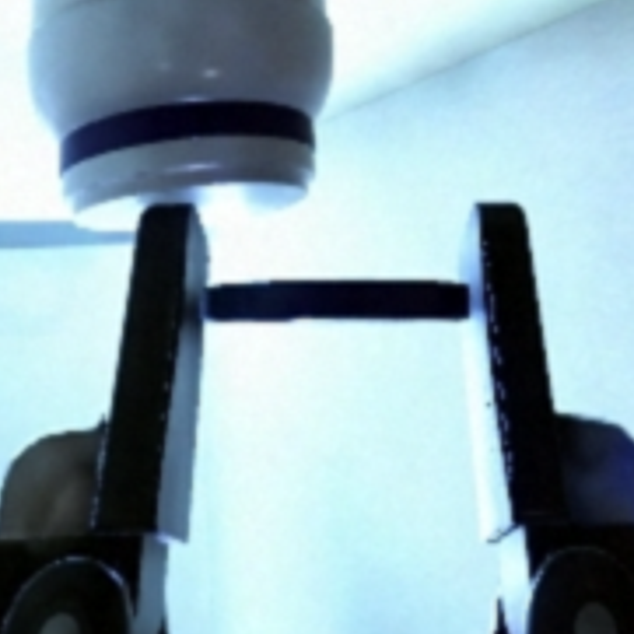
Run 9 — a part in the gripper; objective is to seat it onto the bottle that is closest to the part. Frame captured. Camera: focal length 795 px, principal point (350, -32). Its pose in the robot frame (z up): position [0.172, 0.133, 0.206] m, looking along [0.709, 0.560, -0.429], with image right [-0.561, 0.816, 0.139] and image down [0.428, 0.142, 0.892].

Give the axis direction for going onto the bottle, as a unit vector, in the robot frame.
[0.00, 0.00, -1.00]

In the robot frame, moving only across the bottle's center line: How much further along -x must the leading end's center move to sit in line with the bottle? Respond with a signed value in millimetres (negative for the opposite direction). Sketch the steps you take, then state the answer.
Move right ≈ -20.3 mm, along [-0.49, 0.87, 0.00]
Move farther from the camera ≈ 1.0 mm, along [0.87, 0.49, 0.00]
x: -20.3 × -0.49 + 1.0 × 0.87 = 10.8 mm
Answer: -10.8

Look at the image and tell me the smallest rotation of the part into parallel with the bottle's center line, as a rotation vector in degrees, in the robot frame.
[-6, -5, 0]

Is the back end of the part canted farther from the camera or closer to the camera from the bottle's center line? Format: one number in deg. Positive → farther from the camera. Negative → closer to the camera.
2

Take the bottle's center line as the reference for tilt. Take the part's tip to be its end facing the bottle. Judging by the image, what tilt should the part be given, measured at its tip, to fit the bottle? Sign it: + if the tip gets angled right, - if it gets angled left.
-8°

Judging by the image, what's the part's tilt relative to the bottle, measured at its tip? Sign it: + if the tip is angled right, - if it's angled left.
8°

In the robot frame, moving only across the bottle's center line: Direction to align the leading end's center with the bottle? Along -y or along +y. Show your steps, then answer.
Move right ≈ -20.3 mm, along [-0.49, 0.87, 0.00]
Move farther from the camera ≈ 1.0 mm, along [0.87, 0.49, 0.00]
y: -20.3 × 0.87 + 1.0 × 0.49 = -17.2 mm
Answer: -y
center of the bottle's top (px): (194, 210)
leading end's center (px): (339, 286)
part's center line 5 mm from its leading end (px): (339, 324)
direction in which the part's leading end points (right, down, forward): [0.00, -0.91, 0.42]
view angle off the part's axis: 87 degrees
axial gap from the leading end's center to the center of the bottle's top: 13.6 mm
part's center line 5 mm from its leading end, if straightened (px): (343, 323)
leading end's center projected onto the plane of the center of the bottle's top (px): (327, 192)
